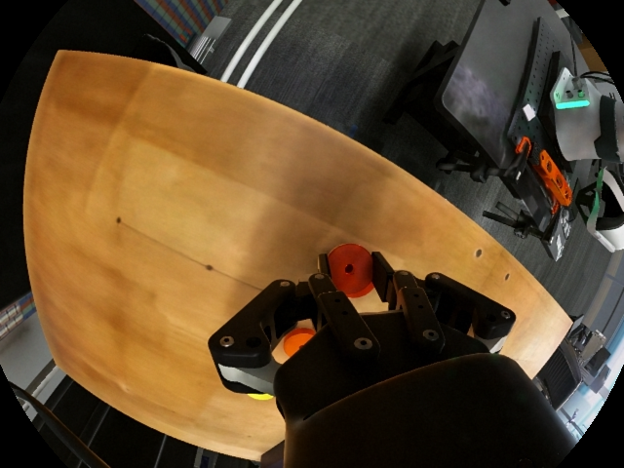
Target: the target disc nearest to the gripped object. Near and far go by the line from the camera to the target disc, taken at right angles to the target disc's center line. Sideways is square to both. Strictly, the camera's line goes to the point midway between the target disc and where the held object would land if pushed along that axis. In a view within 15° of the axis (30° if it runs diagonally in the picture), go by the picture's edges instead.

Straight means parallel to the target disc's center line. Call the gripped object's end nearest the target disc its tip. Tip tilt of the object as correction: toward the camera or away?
As correction, the tip should be tilted 18.6° toward the camera.

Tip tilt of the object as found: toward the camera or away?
As found, the tip is tilted 18.6° away from the camera.

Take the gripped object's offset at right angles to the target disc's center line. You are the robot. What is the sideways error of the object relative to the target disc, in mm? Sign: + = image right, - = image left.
-2.3 mm

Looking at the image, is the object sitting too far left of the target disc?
Yes

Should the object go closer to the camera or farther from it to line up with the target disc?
Farther

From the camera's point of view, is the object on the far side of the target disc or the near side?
The near side
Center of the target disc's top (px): (357, 279)
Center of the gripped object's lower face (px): (348, 267)
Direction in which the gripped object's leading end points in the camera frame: [-0.02, 0.03, 1.00]
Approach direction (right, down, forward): [-0.08, -0.29, 0.95]
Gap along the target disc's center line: 8.7 mm
